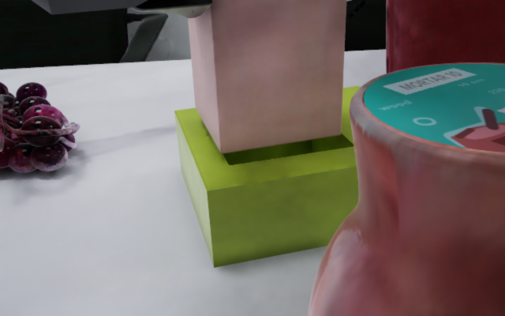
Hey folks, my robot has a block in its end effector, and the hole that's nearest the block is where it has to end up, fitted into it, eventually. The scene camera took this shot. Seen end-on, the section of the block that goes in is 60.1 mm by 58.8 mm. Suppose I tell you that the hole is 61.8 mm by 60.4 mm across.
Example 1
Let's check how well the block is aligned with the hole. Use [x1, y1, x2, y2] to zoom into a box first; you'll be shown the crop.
[130, 0, 410, 280]
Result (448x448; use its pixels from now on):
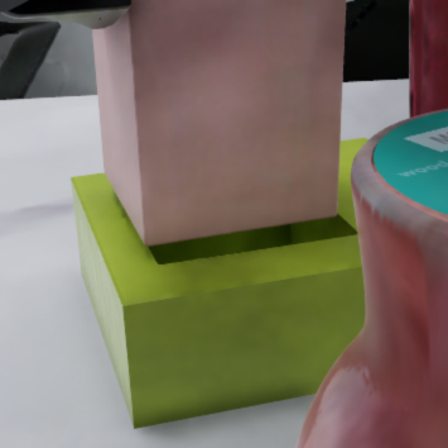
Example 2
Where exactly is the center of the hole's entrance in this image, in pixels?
[231, 212]
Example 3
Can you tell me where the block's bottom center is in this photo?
[214, 194]
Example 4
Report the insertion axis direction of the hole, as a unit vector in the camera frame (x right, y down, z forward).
[0.05, 0.90, 0.42]
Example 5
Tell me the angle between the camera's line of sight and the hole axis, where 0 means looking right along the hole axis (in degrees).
67 degrees
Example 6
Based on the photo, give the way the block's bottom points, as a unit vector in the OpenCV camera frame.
[0.03, 0.88, 0.47]
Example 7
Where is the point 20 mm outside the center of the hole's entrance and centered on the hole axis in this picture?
[229, 152]
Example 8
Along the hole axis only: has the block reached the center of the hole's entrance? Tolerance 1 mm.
no
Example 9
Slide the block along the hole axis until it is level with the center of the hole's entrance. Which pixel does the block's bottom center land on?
[214, 208]
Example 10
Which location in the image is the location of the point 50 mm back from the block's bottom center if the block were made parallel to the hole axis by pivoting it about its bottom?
[207, 37]
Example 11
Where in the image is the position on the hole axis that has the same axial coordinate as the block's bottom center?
[230, 197]
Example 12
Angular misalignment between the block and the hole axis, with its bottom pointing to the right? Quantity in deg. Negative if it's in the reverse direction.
-1
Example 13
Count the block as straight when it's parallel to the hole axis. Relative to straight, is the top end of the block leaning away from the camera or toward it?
It leans 3 degrees toward the camera.
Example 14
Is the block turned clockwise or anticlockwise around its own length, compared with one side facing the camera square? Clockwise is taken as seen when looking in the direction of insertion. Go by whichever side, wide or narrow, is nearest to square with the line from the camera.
anticlockwise
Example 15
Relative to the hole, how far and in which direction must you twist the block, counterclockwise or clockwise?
Twist it 2° clockwise.
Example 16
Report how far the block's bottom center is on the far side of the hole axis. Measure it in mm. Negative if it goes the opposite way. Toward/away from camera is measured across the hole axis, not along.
+3.8
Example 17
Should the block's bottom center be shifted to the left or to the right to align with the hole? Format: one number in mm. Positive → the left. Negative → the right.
-5.2
